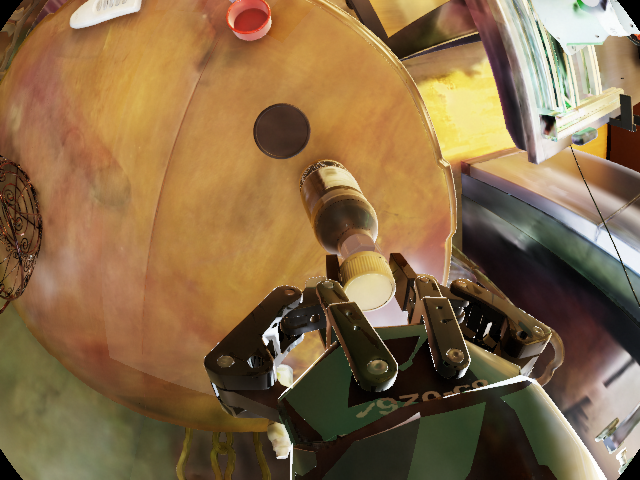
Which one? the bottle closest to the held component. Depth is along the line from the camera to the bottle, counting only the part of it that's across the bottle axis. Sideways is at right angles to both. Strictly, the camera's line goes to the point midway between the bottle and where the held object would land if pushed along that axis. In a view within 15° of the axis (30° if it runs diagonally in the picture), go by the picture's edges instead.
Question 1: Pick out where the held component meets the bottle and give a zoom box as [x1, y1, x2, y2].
[310, 230, 410, 330]
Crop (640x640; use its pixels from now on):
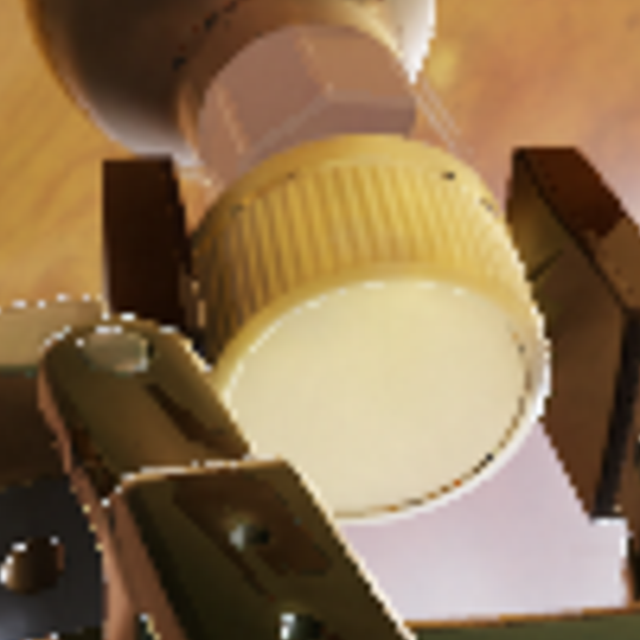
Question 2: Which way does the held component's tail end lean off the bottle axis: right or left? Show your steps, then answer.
Leading end at (345, 275)
20 mm back along its center line: (379, 410)
If it were straight, that would be at (402, 398)
The difference has a component of 26.3 px left
At about 11.2 px/mm, that's 26.3 / 11.2 = 2.3 mm
Its tail end leans asin(2.3 / 20) = 7° that way, so its leading end points right
Final answer: Left
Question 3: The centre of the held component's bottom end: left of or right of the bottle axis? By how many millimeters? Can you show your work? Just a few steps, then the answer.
Leading end at (345, 275), bottle at (353, 204)
Gap along the axis ≈ 9.0 mm
Pushed straight on, it lands at (322, 227)
Its miss has a component of 37.3 px left
Scale that way ≈ 9.7 px/mm
Offset = 37.3 / 9.7 = 3.8 mm
Final answer: Left, 3.8 mm
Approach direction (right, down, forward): [-0.12, -0.45, 0.88]
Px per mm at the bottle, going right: 9.7
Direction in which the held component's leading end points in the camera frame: [-0.02, -0.51, 0.86]
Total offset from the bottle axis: 3.9 mm
